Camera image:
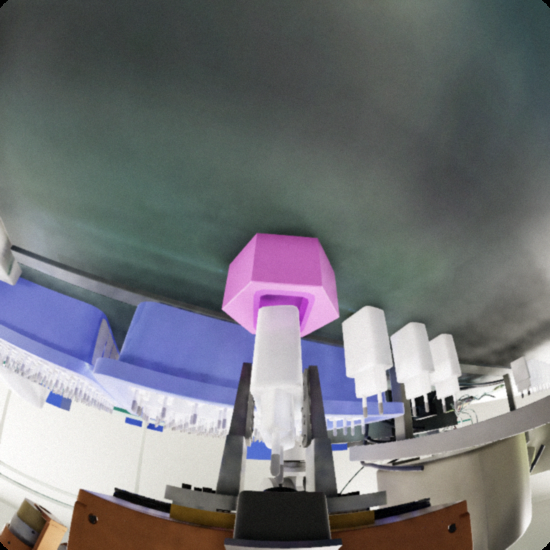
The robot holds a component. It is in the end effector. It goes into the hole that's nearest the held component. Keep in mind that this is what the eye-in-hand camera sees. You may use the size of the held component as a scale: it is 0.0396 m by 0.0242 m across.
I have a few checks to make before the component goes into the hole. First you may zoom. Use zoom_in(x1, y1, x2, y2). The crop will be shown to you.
zoom_in(190, 220, 450, 480)
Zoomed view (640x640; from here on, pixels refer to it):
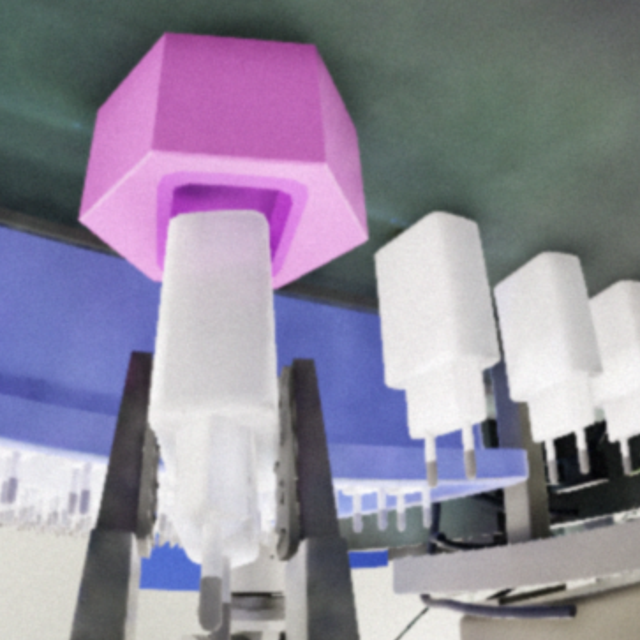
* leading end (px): (223, 265)
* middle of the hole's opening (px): (225, 233)
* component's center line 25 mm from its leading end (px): (222, 343)
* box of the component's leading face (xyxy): [165, 204, 273, 316]
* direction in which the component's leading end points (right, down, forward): [0.03, -0.57, 0.82]
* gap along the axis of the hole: 0.64 cm
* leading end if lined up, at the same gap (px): (224, 255)
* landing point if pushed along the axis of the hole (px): (224, 243)
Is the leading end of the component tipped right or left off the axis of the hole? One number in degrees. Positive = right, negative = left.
-1
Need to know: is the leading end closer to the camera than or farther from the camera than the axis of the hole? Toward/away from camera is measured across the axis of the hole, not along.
farther
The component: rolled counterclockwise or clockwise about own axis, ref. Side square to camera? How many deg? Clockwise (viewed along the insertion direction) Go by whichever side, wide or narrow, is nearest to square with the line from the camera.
6° counterclockwise
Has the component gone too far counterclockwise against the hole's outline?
Yes
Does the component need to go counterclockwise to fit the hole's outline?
No
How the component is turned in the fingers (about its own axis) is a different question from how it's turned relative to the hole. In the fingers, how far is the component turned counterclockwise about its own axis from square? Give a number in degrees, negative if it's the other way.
8
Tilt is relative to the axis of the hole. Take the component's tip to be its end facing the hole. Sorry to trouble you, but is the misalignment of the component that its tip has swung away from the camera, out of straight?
Yes
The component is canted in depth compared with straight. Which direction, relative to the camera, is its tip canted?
Away from the camera
